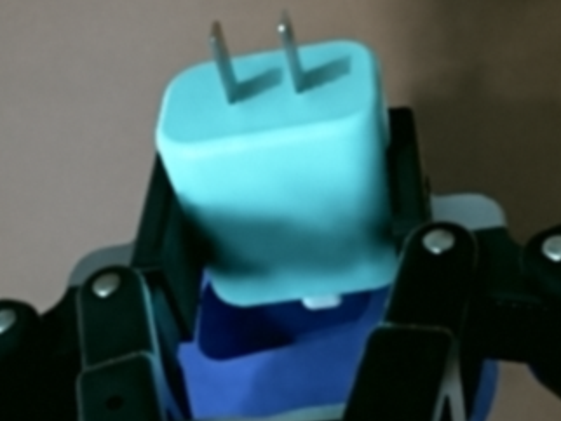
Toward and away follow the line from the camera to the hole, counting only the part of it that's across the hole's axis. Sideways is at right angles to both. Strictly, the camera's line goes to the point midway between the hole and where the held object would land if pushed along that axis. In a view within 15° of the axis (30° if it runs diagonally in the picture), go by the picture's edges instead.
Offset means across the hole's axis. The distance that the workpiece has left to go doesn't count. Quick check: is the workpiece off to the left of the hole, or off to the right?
It's off to the right.

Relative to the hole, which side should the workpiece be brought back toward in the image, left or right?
Left

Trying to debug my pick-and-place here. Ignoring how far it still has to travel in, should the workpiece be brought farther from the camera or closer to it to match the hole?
Farther

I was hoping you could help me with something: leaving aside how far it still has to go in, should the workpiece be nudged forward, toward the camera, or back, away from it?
back

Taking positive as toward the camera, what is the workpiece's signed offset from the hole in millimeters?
+10.5 mm

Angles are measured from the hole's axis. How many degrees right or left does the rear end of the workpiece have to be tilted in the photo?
10.4° left.
